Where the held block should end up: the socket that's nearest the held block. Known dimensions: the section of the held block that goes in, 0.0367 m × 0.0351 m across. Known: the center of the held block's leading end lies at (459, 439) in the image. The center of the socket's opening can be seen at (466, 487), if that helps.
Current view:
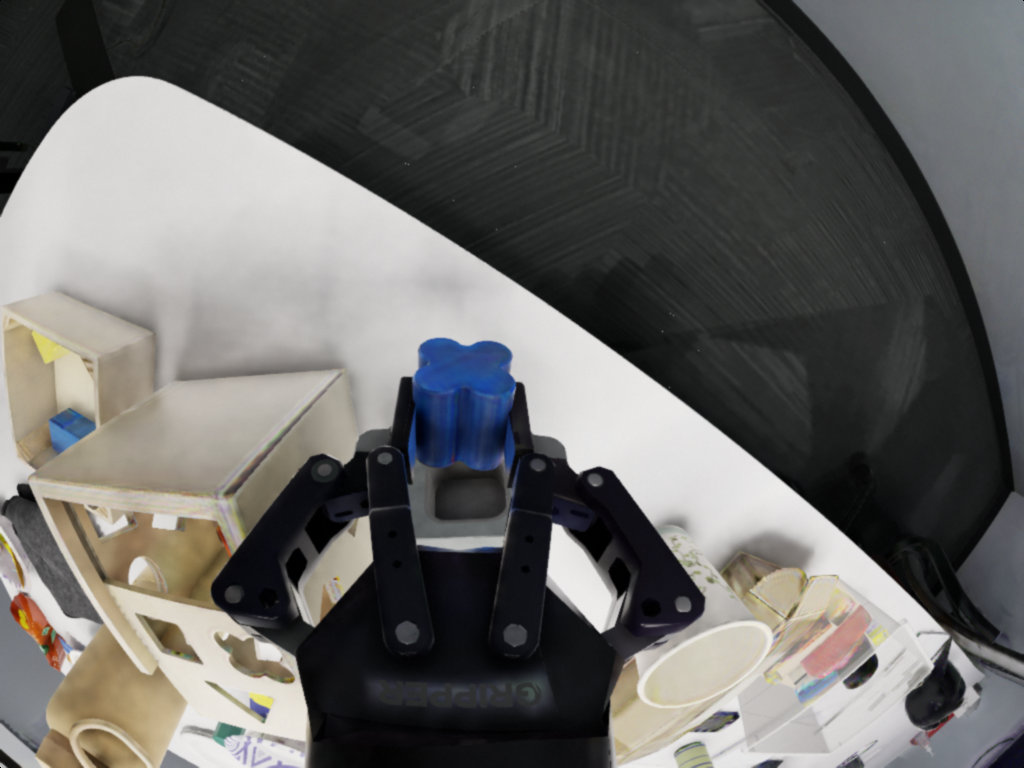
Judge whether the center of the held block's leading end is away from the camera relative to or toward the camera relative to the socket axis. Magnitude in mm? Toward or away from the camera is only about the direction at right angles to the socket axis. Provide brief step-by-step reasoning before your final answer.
Leading end at (459, 439), socket at (466, 487)
Gap along the axis ≈ 34.3 mm
Pushed straight in, it lands at (466, 483)
Its miss has a component of 3.7 px away from the camera
Scale that way ≈ 1.73 px/mm
Offset = 3.7 / 1.73 = 2.1 mm
So: 2.1 mm away
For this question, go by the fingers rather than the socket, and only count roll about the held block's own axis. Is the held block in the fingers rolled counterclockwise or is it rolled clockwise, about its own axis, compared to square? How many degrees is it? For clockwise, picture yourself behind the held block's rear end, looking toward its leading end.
1 degree clockwise
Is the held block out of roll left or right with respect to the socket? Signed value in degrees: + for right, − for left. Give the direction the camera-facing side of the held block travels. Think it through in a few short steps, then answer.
Across its leading end, its midline runs from (416, 437) to (502, 441)
Matched to the socket, that would run from (416, 438) to (502, 441)
So it's rolled about 1° left
So: -1
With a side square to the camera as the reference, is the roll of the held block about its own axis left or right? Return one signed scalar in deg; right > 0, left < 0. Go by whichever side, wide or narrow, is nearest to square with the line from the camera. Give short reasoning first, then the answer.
Across its leading end, its midline runs from (416, 437) to (502, 441)
Square to the camera, that would run from (416, 437) to (502, 442)
So it's rolled about 1° right
So: 1
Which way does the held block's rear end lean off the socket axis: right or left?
right
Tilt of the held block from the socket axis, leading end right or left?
left
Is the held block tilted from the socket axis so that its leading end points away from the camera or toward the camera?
toward
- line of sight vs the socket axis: 33 degrees
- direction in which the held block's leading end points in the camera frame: [-0.12, 0.78, 0.61]
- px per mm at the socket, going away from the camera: 1.7
